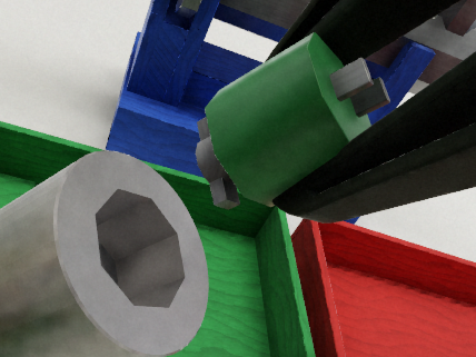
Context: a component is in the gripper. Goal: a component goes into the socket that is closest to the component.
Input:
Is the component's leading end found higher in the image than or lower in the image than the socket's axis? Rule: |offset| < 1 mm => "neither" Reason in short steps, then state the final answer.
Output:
Leading end at (211, 165), socket at (143, 247)
Gap along the axis ≈ 22.3 mm
Pushed straight in, it lands at (146, 198)
Its miss has a component of 42.7 px toward the top of the picture
Scale that way ≈ 3.82 px/mm
Offset = 42.7 / 3.82 = 11.2 mm
Answer: Higher

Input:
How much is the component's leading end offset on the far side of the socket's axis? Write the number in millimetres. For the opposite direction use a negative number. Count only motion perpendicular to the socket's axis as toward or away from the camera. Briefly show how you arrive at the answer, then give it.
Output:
Leading end at (211, 165), socket at (143, 247)
Gap along the axis ≈ 22.3 mm
Pushed straight in, it lands at (146, 198)
Its miss has a component of 24.1 px further from the camera
Scale that way ≈ 2.33 px/mm
Offset = 24.1 / 2.33 = 10.3 mm
Answer: +10.3

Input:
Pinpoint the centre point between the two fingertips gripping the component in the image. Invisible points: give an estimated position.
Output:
(281, 147)

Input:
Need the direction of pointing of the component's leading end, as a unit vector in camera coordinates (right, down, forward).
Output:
[-0.76, 0.35, 0.55]

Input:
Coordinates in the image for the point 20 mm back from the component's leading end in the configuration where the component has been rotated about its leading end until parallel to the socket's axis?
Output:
(281, 129)
